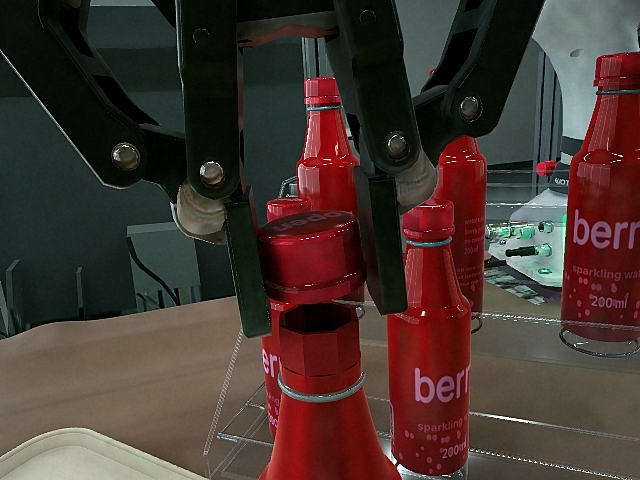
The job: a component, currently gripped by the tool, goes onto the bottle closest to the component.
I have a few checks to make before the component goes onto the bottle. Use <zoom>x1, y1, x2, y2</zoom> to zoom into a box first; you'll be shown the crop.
<zoom>220, 200, 440, 420</zoom>
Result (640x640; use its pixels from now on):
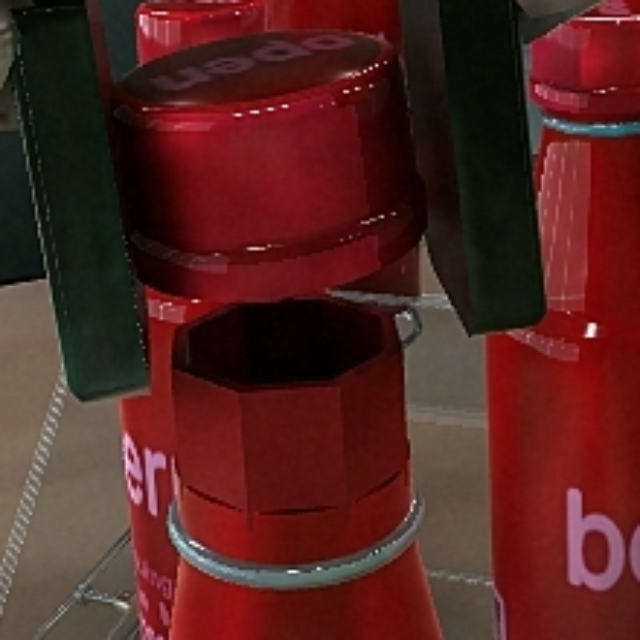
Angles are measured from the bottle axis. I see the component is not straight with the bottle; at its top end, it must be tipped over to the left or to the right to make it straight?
It must be tipped to the right.
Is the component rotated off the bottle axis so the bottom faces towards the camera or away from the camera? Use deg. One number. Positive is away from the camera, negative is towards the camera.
2
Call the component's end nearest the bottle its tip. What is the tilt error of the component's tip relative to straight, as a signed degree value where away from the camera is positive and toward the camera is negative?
+2°
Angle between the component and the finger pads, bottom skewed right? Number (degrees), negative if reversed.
0
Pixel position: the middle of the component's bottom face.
(277, 236)
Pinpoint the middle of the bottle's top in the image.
(285, 339)
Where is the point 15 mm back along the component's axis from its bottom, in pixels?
(255, 88)
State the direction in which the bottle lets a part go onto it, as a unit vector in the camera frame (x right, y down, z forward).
[0.06, 0.96, 0.26]
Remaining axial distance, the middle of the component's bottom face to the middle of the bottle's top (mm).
11.0 mm
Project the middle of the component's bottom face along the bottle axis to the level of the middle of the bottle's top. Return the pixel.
(284, 341)
